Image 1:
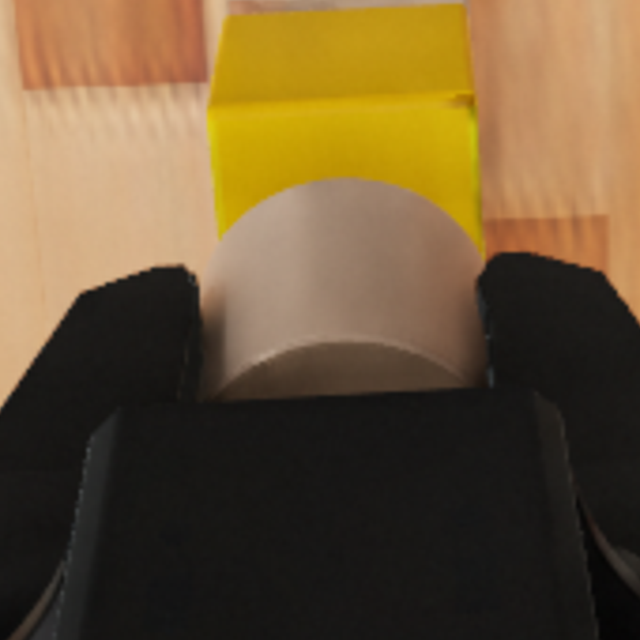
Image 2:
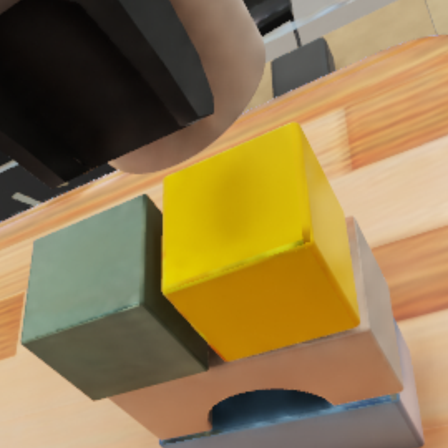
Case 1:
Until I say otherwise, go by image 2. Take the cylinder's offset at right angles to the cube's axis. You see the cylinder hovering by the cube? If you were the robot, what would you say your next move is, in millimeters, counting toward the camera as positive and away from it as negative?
-1 mm

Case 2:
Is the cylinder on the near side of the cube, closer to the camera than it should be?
Yes

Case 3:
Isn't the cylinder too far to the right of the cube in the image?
Yes

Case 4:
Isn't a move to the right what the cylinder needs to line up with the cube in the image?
No

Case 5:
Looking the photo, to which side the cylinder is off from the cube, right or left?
Right
